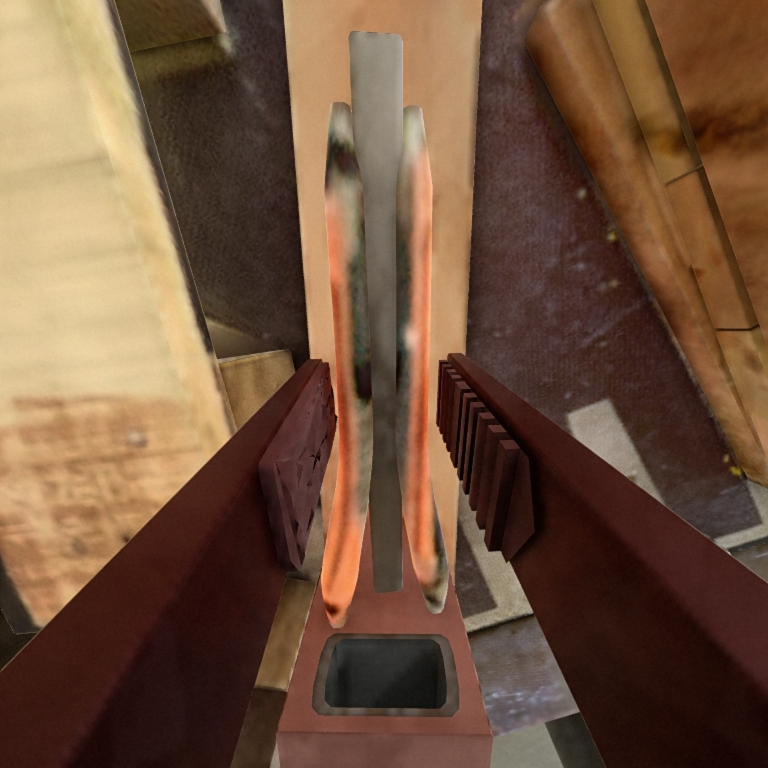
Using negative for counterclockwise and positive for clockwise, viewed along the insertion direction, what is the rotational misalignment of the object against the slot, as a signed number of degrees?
-7°

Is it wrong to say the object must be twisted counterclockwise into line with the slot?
Yes

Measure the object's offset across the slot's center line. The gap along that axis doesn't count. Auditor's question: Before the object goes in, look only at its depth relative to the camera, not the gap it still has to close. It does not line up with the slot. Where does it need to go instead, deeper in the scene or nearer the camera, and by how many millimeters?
Nearer the camera, 4 mm

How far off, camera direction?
4 mm too far from the camera.

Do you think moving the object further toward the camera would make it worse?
No

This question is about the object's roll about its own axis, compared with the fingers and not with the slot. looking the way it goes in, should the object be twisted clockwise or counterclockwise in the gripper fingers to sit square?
clockwise

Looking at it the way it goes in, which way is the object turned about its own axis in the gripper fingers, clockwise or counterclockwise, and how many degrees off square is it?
5° counterclockwise

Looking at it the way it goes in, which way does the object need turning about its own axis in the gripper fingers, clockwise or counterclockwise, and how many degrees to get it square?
5° clockwise

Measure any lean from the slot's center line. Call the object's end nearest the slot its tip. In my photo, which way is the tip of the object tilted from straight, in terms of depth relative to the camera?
Away from the camera

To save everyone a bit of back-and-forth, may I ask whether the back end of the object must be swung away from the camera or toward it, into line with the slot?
Away

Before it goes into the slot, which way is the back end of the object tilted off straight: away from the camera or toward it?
The back end is tilted 5° toward the camera.
